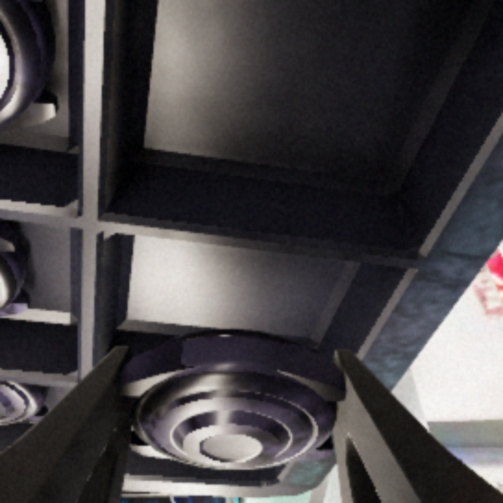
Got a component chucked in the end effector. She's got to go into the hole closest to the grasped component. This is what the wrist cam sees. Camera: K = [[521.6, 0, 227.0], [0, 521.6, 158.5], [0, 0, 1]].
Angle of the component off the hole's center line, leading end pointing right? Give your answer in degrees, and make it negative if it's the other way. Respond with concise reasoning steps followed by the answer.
Leading end at (232, 381)
10 mm back along its center line: (231, 433)
If it were straight, that would be at (233, 432)
The difference has a component of 1.3 px left
At about 5.37 px/mm, that's 1.3 / 5.37 = 0.2 mm
Its back end leans asin(0.2 / 10) = 1° that way, so its leading end points right
=> 1

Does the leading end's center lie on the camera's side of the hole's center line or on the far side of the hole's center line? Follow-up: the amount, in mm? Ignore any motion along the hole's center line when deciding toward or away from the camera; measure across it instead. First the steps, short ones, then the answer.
Leading end at (232, 381), hole at (235, 333)
Gap along the axis ≈ 19.1 mm
Pushed straight in, it lands at (231, 302)
Its miss has a component of 30.9 px towards the camera
Scale that way ≈ 2.51 px/mm
Offset = 30.9 / 2.51 = 12.3 mm
=> camera's side, 12.3 mm

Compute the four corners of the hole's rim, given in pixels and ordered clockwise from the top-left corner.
(98, 231), (416, 270), (332, 404), (92, 383)

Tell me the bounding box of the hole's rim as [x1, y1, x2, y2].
[92, 231, 416, 404]

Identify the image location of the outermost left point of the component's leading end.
(134, 380)

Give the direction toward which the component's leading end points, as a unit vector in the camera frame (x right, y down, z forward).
[0.02, -0.62, 0.78]

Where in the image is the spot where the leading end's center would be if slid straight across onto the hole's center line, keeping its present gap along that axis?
(237, 411)
